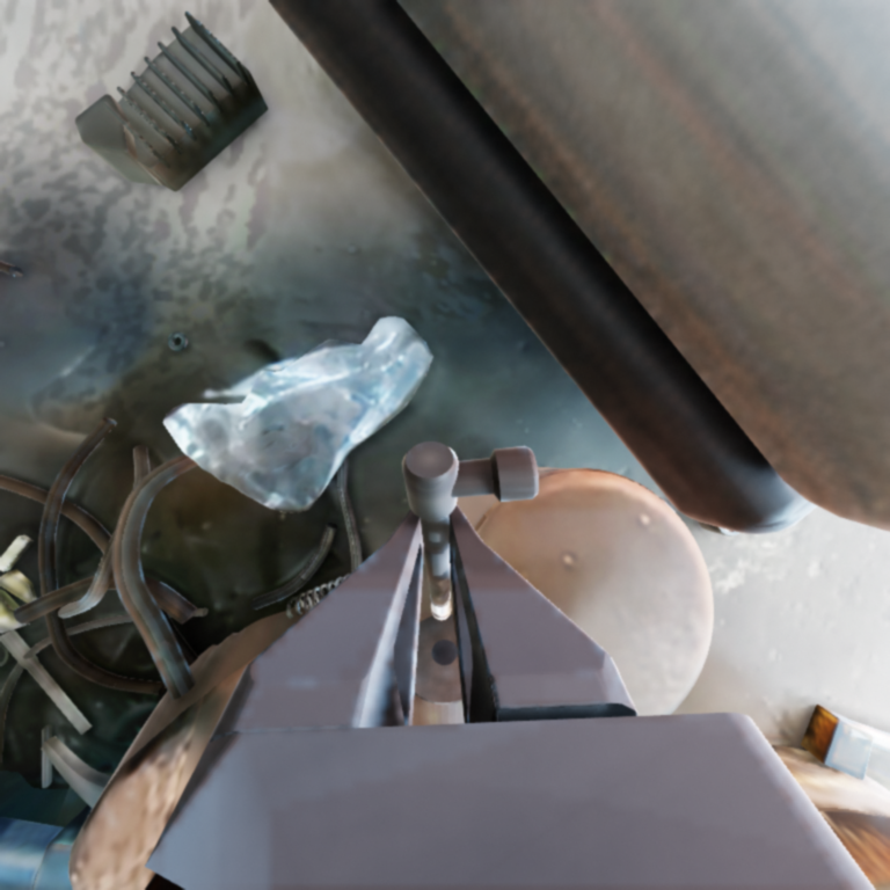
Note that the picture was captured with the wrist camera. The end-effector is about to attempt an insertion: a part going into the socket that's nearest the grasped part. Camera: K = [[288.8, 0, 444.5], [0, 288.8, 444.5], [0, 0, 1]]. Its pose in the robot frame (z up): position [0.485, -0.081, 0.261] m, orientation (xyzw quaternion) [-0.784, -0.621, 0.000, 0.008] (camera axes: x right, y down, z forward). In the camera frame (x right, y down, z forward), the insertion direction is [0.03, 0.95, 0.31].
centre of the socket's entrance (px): (444, 651)
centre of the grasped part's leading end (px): (441, 609)
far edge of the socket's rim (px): (443, 639)
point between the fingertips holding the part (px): (435, 514)
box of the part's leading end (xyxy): [431, 598, 451, 620]
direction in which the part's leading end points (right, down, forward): [0.01, 0.69, 0.73]
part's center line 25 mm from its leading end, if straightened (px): (439, 579)
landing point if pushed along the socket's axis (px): (443, 641)
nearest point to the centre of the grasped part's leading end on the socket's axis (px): (442, 618)
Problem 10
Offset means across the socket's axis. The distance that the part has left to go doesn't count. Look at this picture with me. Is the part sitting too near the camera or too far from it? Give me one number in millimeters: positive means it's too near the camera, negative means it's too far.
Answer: -7 mm
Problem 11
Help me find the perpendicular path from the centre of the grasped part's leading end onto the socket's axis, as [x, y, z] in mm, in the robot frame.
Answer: [2.4, 0.5, 6.8]
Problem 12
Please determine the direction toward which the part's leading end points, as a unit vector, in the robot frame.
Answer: [0.66, -0.14, -0.74]
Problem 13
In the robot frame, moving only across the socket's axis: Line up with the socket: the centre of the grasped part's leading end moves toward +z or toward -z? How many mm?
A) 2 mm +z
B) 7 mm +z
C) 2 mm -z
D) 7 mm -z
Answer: B
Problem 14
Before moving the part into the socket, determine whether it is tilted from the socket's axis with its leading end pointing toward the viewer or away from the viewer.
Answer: away
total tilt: 29 deg
